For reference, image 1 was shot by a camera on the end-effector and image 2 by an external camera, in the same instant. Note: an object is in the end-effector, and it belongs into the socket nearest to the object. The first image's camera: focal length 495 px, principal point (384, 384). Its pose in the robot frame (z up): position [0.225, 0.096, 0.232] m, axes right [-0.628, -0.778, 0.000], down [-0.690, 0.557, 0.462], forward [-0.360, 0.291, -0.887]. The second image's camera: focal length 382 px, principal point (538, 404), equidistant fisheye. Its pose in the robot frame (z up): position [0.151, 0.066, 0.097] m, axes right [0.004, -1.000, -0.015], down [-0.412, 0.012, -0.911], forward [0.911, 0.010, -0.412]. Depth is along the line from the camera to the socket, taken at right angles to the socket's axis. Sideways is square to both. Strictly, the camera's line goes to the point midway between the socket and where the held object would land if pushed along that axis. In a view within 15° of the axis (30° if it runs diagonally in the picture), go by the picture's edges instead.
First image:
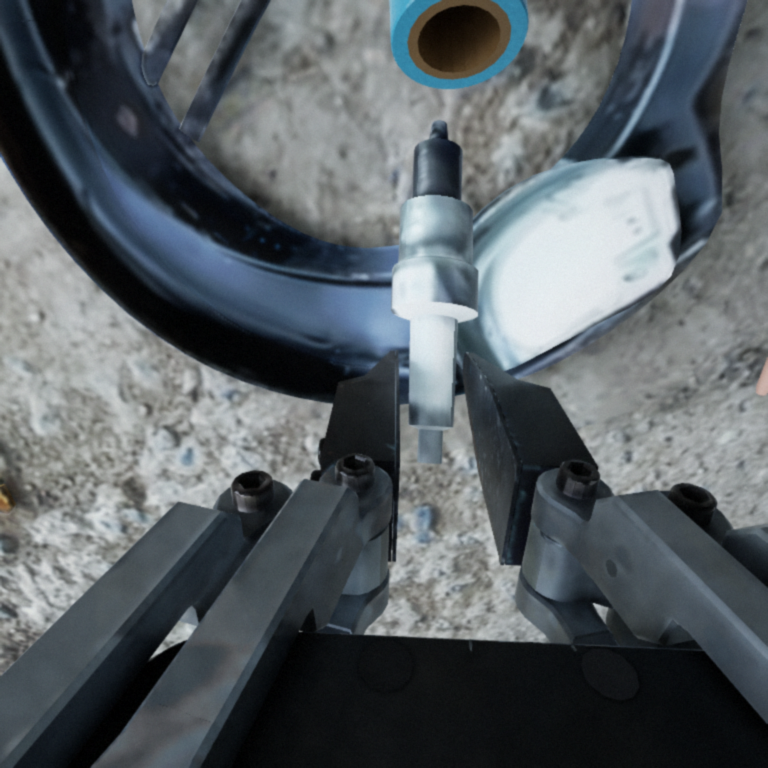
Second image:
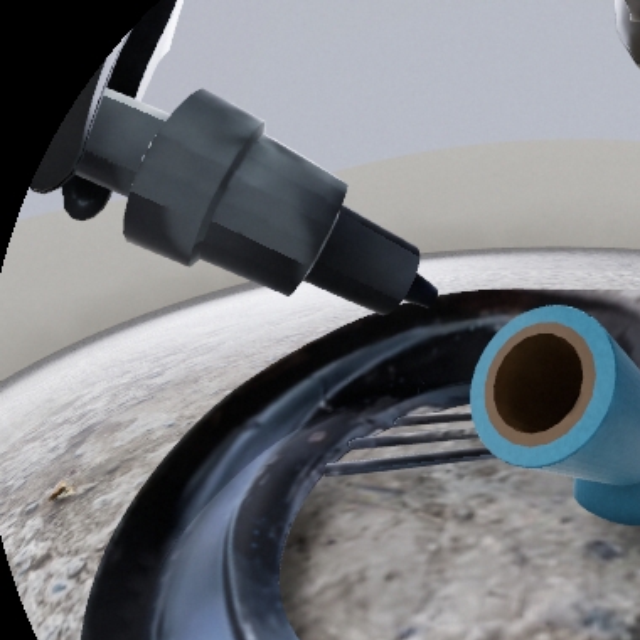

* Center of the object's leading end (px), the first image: (439, 124)
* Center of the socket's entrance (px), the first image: (458, 41)
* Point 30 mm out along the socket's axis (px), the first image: (463, 142)
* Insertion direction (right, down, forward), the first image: [-0.03, -0.99, 0.13]
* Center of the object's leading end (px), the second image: (431, 297)
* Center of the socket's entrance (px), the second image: (535, 381)
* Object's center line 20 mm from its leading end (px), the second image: (334, 245)
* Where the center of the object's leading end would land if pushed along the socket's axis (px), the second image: (519, 353)
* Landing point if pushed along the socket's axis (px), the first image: (434, 25)
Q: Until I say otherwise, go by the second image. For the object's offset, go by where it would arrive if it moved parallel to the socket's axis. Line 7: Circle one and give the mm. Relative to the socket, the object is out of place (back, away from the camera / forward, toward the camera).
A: Back, away from the camera, 8 mm
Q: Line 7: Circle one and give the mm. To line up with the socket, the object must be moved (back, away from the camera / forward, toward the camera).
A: Forward, toward the camera, 8 mm
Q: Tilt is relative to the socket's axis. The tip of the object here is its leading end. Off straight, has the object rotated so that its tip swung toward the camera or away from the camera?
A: Toward the camera
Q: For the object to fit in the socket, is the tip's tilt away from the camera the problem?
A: No
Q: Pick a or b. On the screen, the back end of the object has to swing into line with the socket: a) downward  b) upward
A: b
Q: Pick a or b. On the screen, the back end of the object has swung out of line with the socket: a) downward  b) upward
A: a
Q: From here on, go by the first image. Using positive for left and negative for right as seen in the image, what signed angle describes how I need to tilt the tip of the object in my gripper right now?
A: 4°
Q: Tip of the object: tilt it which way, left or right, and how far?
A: 4° to the left
